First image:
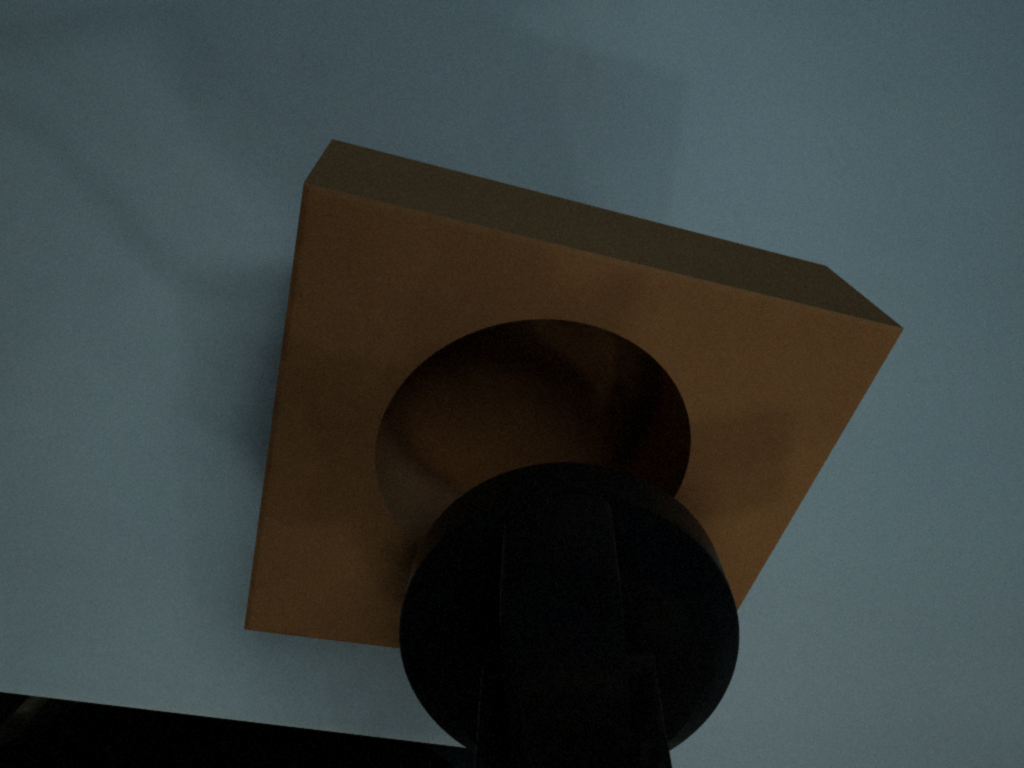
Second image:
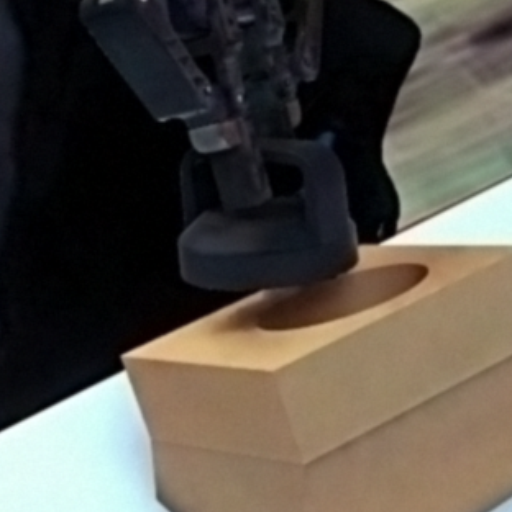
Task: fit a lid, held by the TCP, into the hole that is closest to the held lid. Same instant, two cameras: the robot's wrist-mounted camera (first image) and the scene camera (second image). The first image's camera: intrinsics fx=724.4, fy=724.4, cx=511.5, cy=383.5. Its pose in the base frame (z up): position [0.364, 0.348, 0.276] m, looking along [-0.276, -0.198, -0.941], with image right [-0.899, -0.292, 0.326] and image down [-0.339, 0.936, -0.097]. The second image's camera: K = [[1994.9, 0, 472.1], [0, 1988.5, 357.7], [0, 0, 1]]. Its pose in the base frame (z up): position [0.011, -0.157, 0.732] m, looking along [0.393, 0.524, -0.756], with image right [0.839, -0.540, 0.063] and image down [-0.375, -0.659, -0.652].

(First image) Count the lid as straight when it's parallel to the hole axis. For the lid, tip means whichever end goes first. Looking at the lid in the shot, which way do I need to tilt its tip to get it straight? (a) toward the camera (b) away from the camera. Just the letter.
a
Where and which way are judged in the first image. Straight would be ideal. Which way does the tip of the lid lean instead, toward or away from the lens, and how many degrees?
Away from the lens, 12°
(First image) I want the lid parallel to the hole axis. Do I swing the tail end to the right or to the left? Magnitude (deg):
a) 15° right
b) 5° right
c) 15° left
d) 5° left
b
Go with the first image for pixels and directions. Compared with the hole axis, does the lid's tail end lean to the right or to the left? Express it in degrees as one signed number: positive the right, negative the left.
-5
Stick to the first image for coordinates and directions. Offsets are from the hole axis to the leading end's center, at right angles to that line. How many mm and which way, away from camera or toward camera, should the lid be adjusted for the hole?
29.4 mm toward the camera.
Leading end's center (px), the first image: (565, 603)
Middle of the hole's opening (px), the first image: (534, 462)
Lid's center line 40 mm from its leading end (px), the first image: (571, 735)
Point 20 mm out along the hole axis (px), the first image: (544, 517)
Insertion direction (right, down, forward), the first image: [-0.08, -0.50, 0.86]
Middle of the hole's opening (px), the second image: (342, 296)
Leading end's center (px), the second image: (270, 266)
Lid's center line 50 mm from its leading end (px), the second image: (258, 151)
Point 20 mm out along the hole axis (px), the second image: (327, 251)
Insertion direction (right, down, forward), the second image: [0.28, 0.92, 0.27]
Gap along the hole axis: 18.2 mm
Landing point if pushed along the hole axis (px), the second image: (283, 306)
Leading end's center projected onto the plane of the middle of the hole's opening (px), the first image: (555, 550)
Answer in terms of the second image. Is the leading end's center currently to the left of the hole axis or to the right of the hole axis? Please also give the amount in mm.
Left, 24.8 mm
